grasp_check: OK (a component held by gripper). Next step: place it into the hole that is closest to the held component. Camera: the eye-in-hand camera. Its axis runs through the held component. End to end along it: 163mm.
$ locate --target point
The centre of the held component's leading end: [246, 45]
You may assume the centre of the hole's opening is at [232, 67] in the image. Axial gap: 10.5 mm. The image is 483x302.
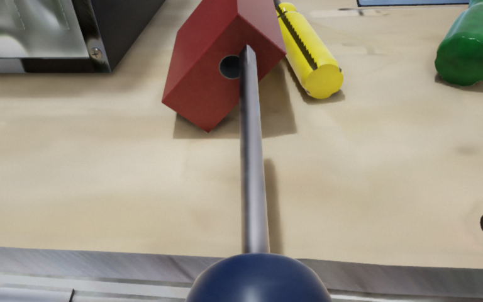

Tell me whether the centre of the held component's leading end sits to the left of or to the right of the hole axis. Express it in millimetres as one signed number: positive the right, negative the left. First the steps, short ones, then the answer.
Leading end at [246, 45], hole at [232, 67]
Gap along the axis ≈ 10.5 mm
Pushed straight in, it lands at [245, 30]
Its miss has a component of 15.2 px to the right
Scale that way ≈ 3.25 px/mm
Offset = 15.2 / 3.25 = 4.7 mm
Answer: 4.7
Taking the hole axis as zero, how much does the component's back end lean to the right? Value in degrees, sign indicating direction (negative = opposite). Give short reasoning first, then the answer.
Leading end at [246, 45]
50 mm back along its center line: [251, 173]
If it were straight, that would be at [257, 160]
The difference has a component of 5.8 px to the left
At about 5.3 px/mm, that's 5.8 / 5.3 = 1.1 mm
Its back end leans asin(1.1 / 50) = 1° that way, so its leading end points to the right
Answer: -1
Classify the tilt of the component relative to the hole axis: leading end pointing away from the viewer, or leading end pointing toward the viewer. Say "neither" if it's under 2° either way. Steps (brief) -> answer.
If it were straight, the component would be seen about 25° from end-on
It's seen about 28° from end-on
Its back end leans 28 - 25 = 3° away from the viewer, so its leading end points toward the viewer
Answer: toward
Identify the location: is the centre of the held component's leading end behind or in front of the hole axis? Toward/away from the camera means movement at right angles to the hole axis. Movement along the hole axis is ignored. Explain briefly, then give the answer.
Leading end at [246, 45], hole at [232, 67]
Gap along the axis ≈ 10.5 mm
Pushed straight in, it lands at [245, 30]
Its miss has a component of 36.1 px toward the viewer
Scale that way ≈ 3.03 px/mm
Offset = 36.1 / 3.03 = 11.9 mm
Answer: in front
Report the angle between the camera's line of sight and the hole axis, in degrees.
27°
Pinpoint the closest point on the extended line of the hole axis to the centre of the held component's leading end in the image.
[232, 83]
